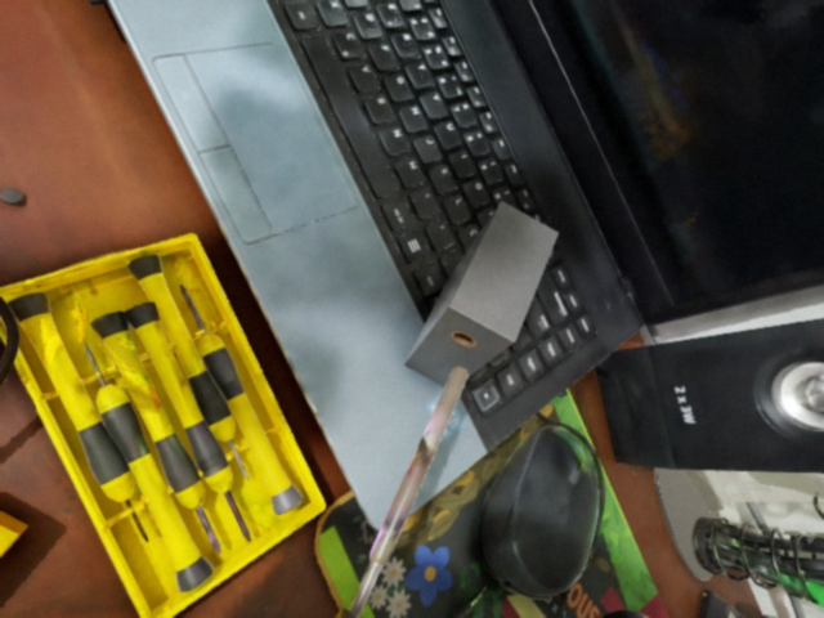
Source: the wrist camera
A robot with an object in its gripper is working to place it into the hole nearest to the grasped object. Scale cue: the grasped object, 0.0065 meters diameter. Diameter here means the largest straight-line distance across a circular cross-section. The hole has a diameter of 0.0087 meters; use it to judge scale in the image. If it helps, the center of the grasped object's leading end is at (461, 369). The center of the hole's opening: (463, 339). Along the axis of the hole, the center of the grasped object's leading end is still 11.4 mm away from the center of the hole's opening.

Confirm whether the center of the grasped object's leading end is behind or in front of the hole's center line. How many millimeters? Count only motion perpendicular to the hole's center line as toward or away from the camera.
1.7 mm behind
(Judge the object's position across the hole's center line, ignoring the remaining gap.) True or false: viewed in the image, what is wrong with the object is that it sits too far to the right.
True
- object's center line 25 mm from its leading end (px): (436, 427)
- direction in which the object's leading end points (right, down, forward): [0.42, -0.78, 0.46]
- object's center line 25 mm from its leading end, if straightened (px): (435, 427)
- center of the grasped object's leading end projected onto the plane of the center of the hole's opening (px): (472, 345)
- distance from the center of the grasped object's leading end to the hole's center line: 4.6 mm
